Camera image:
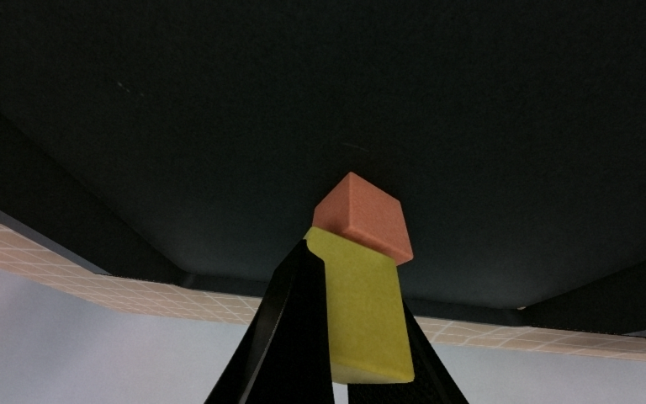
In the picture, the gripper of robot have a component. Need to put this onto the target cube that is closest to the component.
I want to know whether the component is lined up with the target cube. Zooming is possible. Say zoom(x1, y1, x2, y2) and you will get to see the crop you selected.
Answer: zoom(170, 94, 480, 404)
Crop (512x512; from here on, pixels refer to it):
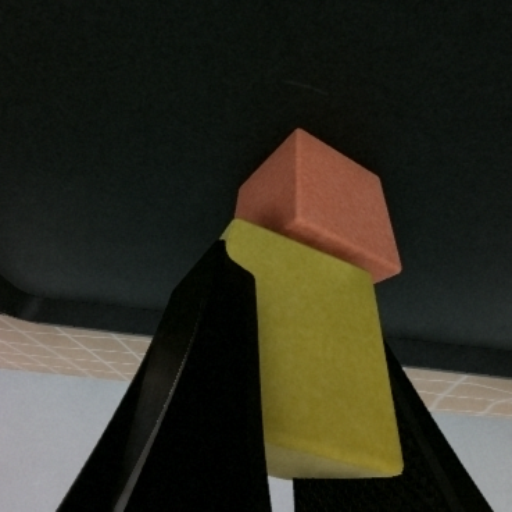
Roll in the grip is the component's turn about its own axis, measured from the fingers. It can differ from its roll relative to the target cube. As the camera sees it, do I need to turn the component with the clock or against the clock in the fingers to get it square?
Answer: with
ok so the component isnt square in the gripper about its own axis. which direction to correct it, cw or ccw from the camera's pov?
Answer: cw
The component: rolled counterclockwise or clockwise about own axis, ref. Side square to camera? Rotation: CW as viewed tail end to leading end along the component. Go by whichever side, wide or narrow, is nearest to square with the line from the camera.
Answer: clockwise
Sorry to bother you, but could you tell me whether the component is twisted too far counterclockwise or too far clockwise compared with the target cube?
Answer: Counterclockwise
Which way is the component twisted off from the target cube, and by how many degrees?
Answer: Counterclockwise, 8°
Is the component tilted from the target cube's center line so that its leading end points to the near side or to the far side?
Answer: far side
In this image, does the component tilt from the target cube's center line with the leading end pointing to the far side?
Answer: yes
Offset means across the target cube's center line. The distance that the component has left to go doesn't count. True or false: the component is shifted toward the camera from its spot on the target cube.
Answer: True
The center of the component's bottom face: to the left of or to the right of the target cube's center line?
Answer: left
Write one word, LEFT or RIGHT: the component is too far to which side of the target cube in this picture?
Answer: LEFT
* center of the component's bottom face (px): (270, 277)
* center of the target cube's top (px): (308, 274)
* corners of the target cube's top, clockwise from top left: (222, 275), (298, 219), (404, 273), (314, 312)
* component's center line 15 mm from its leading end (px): (264, 340)
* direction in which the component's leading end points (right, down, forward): [0.13, -0.66, 0.74]
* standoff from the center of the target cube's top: 5.1 mm
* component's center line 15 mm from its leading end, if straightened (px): (266, 341)
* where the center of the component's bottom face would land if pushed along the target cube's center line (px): (271, 259)
